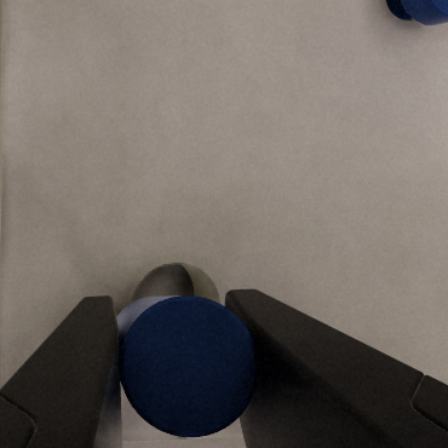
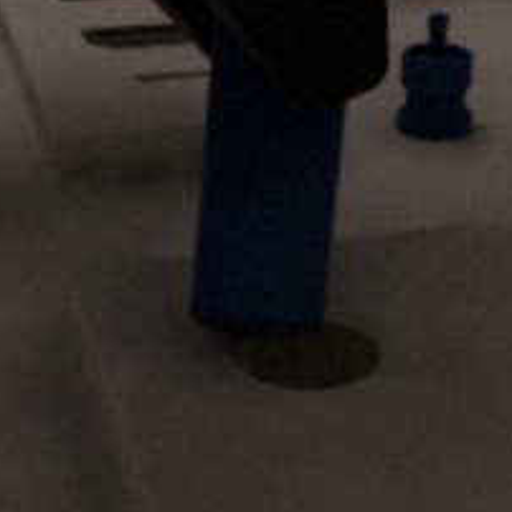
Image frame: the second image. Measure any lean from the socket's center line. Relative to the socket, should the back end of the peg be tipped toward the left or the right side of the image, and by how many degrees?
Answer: Toward the left side, 6 degrees
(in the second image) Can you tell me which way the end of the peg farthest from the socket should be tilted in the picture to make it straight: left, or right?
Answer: Left
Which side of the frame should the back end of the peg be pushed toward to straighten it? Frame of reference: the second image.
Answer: Left
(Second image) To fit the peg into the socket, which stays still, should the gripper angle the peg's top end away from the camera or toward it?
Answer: Angle the top end 15 degrees toward the camera.
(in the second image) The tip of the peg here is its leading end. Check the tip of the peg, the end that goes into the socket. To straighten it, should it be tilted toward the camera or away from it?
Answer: Away from it
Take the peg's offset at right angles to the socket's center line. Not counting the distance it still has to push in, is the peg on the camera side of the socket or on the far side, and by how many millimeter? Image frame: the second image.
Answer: On the far side, 3.0 mm.
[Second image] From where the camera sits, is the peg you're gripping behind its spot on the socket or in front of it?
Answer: Behind
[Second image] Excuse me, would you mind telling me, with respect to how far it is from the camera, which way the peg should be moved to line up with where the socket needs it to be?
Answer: Nearer the camera
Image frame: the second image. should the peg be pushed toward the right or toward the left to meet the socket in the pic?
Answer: toward the right
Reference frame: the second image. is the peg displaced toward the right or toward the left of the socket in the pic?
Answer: toward the left
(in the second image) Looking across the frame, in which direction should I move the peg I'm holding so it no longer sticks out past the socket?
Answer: To the right.
